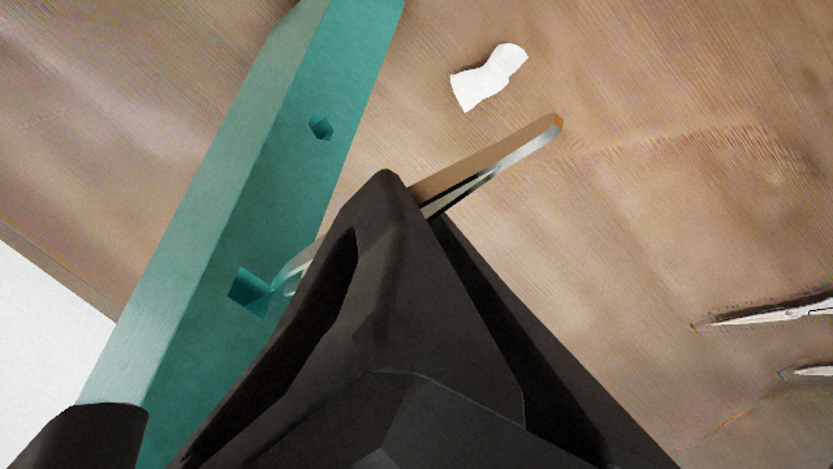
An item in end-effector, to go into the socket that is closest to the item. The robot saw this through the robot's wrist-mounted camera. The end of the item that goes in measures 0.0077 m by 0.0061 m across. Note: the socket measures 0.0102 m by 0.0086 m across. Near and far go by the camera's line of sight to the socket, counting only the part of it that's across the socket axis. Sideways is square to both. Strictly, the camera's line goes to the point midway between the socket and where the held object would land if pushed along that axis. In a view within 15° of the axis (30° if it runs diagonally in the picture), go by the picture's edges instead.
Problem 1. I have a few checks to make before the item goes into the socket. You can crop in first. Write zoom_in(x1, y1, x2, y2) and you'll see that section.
zoom_in(180, 230, 320, 370)
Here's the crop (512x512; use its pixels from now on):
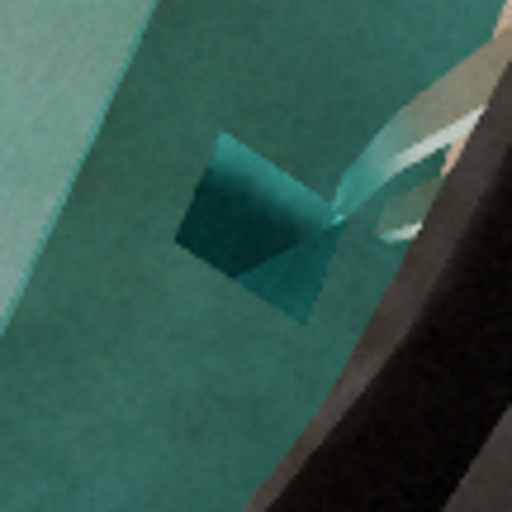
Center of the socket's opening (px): (263, 228)
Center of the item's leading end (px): (366, 209)
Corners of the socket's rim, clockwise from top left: (222, 130), (349, 215), (305, 326), (173, 241)
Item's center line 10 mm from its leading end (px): (455, 155)
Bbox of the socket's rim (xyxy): [173, 130, 349, 326]
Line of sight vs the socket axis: 36.9°
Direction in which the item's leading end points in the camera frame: [-0.63, 0.35, 0.69]
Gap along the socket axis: 10.1 mm
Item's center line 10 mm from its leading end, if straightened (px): (461, 157)
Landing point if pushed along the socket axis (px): (276, 257)
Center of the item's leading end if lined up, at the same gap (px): (353, 178)
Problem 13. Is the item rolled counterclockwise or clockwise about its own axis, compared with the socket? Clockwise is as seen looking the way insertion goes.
Counterclockwise
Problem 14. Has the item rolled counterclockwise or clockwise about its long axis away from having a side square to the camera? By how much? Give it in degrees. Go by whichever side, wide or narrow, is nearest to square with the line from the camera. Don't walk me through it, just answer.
35.9° counterclockwise
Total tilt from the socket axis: 2.6°
